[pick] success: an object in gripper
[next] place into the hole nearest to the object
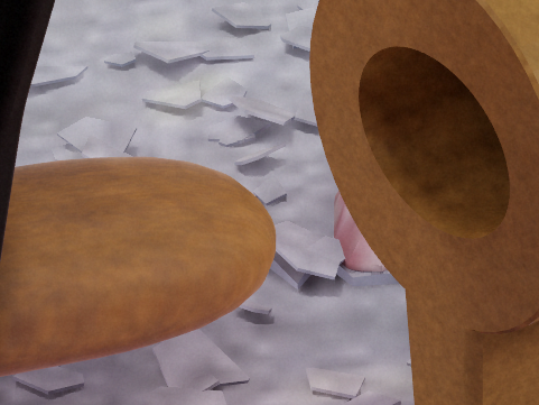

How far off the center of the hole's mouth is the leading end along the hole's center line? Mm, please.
27.3 mm
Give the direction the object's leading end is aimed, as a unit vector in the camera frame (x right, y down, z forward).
[0.76, -0.10, 0.64]
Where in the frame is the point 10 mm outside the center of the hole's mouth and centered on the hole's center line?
(373, 167)
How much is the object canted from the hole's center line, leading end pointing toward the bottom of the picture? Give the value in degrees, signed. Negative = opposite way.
+10.5
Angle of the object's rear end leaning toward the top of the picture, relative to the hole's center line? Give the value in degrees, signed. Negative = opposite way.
+10.5
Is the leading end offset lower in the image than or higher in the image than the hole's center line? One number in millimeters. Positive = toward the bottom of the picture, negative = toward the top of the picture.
+1.5
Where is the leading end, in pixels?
(260, 227)
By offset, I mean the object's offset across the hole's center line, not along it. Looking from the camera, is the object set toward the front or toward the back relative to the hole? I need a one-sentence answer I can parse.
It is set toward the back.
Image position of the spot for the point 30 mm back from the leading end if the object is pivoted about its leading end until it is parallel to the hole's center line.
(66, 308)
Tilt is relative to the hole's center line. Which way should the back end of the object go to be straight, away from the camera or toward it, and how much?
Away from the camera, 6.7 degrees.
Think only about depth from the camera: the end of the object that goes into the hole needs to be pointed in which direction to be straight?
Toward the camera
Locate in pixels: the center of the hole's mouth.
(432, 142)
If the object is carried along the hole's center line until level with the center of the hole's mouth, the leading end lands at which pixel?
(425, 158)
